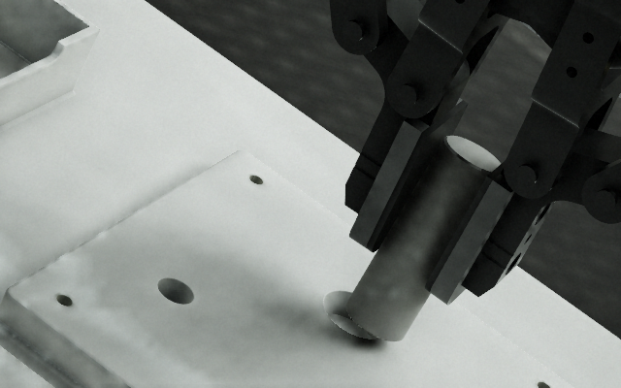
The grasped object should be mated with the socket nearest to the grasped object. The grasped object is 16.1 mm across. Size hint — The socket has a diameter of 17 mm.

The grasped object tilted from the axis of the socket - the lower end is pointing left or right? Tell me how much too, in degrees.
Left, 1 deg
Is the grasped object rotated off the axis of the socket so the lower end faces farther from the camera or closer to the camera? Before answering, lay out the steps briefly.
Lower end at [373, 322]
30 mm back along its center line: [435, 221]
If it were straight, that would be at [428, 227]
The difference has a component of 10.8 px farther from the camera
At about 2.09 px/mm, that's 10.8 / 2.09 = 5.2 mm
Its upper end leans asin(5.2 / 30) = 10° that way, so its lower end points closer to the camera
=> Closer
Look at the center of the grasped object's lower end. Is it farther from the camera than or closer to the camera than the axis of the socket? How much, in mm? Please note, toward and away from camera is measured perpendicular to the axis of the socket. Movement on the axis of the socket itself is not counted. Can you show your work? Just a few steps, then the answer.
Lower end at [373, 322], socket at [356, 314]
Gap along the axis ≈ 3.8 mm
Pushed straight in, it lands at [367, 334]
Its miss has a component of 11.6 px closer to the camera
Scale that way ≈ 2.21 px/mm
Offset = 11.6 / 2.21 = 5.2 mm
=> Closer, 5.2 mm
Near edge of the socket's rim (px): [346, 330]
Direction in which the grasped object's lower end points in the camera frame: [-0.47, 0.81, 0.34]
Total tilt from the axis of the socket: 10 deg
